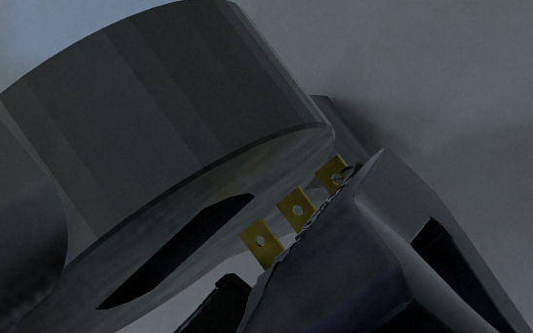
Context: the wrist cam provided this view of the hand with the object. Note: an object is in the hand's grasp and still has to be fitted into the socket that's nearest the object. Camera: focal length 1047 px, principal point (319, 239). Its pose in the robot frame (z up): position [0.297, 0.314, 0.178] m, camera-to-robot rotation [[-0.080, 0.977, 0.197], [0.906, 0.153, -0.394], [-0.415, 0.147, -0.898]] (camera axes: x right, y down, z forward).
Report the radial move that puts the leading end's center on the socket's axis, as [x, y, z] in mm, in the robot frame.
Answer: [13.5, -13.2, 5.1]
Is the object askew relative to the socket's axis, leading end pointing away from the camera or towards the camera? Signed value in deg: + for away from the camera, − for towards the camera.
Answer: -4.6
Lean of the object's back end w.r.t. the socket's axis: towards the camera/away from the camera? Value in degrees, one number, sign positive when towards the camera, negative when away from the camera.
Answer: -4.6
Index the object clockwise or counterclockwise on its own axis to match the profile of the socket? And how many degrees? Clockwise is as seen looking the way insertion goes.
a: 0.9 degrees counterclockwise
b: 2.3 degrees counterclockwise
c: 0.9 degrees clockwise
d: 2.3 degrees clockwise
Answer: b
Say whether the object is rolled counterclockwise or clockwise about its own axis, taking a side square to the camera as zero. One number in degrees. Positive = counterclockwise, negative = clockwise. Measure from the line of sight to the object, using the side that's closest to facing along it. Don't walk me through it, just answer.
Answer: +22.5
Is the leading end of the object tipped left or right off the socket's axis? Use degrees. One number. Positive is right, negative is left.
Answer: -0.2
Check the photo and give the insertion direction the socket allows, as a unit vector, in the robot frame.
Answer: [-0.70, -0.71, 0.00]
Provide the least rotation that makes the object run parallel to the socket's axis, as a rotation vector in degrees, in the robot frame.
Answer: [3, -3, 2]
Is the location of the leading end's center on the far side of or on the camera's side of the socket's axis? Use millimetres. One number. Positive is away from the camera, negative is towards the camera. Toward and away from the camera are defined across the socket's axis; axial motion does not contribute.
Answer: -4
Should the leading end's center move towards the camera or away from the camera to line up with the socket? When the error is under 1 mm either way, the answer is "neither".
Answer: away
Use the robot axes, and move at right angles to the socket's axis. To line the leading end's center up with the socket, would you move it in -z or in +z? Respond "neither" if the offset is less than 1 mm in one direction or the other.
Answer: +z
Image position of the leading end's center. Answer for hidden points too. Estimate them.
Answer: (287, 195)
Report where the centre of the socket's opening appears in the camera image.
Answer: (175, 252)
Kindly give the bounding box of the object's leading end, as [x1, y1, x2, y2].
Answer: [238, 154, 338, 234]
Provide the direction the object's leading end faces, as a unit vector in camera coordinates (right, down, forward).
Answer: [-0.59, -0.80, 0.06]
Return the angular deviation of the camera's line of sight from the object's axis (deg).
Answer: 83.4
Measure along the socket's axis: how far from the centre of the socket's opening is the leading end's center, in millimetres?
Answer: 4 mm
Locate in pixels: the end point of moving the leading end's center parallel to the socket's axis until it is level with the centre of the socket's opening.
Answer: (272, 175)
